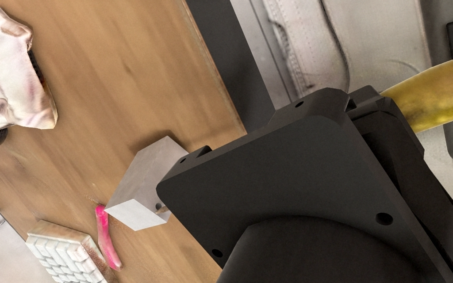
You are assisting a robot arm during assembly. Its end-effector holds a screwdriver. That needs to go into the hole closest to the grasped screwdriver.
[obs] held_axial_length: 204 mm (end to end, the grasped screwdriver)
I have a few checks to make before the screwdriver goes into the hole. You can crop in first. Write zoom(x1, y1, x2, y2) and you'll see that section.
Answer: zoom(90, 150, 190, 250)
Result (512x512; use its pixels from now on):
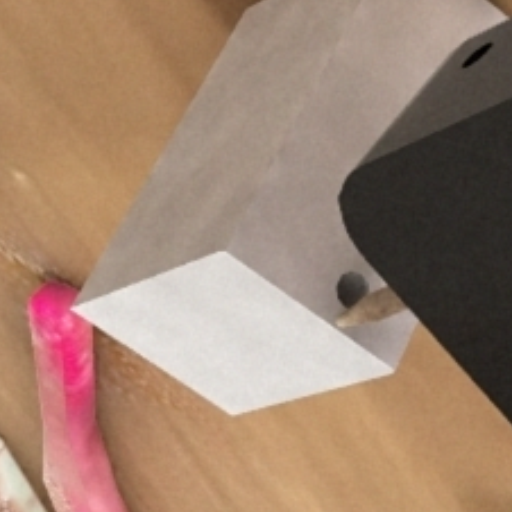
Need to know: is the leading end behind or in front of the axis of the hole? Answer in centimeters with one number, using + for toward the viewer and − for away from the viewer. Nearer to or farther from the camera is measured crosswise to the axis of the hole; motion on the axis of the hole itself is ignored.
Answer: 0.35
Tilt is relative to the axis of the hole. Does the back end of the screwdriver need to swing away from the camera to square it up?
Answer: No
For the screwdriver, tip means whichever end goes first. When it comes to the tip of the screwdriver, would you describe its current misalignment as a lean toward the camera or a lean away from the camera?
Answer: Toward
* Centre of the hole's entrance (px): (353, 290)
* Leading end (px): (340, 321)
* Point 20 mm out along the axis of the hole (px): (435, 264)
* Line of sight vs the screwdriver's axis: 41°
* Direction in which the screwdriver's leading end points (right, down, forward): [-0.73, 0.37, 0.57]
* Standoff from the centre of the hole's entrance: 0.02 cm
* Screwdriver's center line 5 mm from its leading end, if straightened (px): (360, 315)
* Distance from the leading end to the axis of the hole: 0.49 cm
